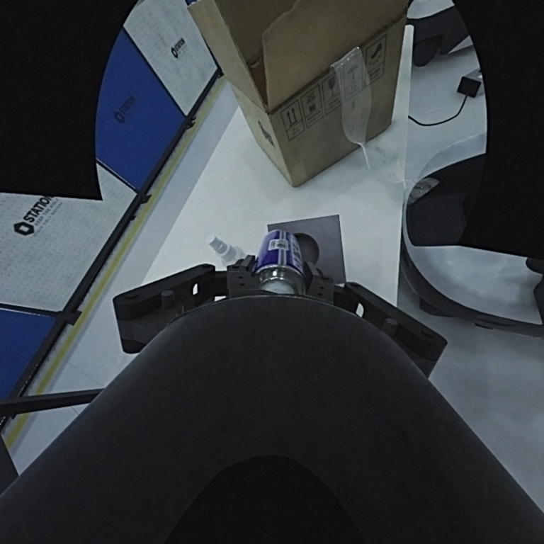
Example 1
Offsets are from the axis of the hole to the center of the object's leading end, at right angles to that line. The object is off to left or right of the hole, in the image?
Left
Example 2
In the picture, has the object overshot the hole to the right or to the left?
It has overshot to the left.
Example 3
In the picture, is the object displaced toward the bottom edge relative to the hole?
No
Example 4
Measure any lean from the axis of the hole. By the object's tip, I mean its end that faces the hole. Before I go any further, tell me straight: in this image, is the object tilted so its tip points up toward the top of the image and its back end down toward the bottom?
Yes
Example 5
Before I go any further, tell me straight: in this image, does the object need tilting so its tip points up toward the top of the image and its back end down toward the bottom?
No
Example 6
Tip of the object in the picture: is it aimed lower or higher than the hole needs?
higher
